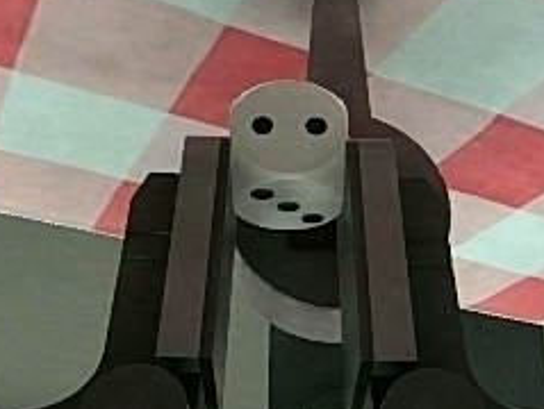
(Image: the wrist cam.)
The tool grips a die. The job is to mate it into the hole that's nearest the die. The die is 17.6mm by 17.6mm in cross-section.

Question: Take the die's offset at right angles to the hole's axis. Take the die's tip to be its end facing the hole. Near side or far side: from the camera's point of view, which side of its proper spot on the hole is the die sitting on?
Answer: Near side

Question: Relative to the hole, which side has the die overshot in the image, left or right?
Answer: Left
